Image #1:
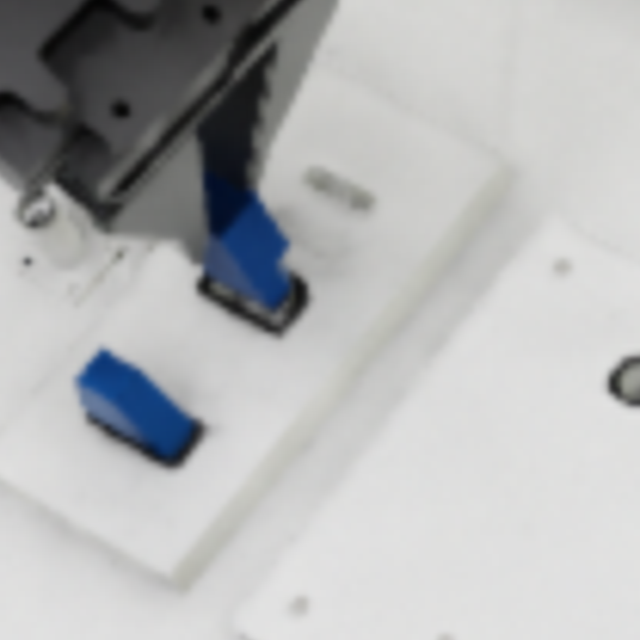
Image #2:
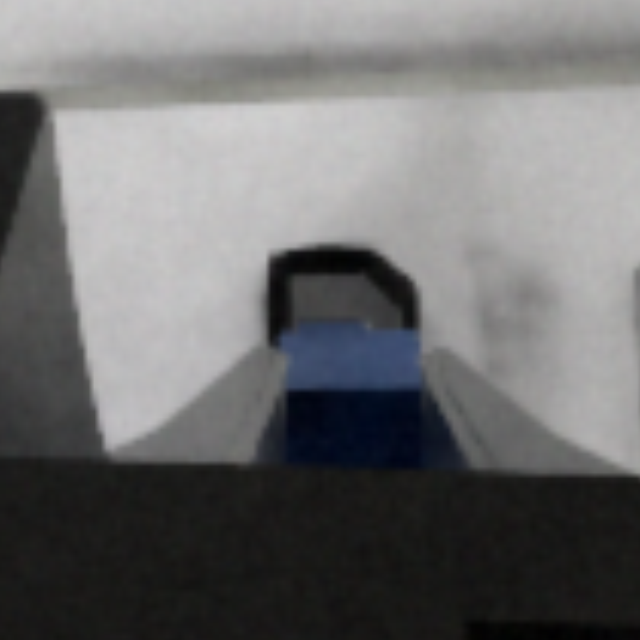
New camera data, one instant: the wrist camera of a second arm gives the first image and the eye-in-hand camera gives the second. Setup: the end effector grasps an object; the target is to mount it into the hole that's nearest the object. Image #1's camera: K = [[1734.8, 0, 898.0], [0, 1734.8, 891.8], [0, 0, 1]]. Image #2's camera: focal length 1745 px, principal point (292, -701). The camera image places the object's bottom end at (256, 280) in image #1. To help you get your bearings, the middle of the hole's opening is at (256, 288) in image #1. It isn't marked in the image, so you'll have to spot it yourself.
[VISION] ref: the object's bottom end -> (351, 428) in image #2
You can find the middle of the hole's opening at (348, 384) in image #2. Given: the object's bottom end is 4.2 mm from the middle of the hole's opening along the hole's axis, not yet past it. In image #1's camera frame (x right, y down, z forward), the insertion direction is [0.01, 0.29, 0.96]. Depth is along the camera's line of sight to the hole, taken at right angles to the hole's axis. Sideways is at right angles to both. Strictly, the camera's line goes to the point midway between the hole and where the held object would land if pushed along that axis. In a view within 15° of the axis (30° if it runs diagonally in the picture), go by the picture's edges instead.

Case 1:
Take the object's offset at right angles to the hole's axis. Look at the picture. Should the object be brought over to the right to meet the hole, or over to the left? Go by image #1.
left

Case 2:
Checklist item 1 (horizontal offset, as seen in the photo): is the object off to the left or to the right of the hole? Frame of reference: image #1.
Right

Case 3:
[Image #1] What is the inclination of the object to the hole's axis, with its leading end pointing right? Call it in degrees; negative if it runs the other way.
3

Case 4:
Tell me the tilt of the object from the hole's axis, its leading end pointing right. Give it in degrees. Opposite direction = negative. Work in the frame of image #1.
3

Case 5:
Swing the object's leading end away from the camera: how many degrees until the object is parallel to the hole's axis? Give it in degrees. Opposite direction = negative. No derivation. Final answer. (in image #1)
4

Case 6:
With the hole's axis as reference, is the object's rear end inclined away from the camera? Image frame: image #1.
Yes

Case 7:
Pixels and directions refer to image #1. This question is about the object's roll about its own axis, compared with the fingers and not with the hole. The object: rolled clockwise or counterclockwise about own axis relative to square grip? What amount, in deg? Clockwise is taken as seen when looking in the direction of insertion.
2° counterclockwise

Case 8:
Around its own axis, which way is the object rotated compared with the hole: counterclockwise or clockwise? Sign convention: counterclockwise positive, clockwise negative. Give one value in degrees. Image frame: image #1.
-1

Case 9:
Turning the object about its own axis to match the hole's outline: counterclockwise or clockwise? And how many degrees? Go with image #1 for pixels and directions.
1° counterclockwise

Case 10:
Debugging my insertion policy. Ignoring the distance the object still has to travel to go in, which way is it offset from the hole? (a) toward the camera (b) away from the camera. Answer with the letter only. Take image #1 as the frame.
a

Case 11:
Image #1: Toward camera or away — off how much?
1.7 mm toward the camera.

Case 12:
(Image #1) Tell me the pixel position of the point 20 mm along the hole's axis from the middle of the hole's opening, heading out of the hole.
(219, 225)

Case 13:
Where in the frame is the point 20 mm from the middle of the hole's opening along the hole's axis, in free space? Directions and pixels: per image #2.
(356, 492)

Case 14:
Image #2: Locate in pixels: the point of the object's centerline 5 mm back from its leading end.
(351, 449)

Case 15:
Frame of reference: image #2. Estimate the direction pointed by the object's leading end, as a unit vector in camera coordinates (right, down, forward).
[0.02, 0.27, 0.96]

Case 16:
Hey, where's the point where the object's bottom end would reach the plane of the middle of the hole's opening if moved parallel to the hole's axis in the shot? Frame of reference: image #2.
(349, 407)

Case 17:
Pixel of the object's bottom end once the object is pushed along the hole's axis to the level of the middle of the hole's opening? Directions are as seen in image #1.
(264, 292)
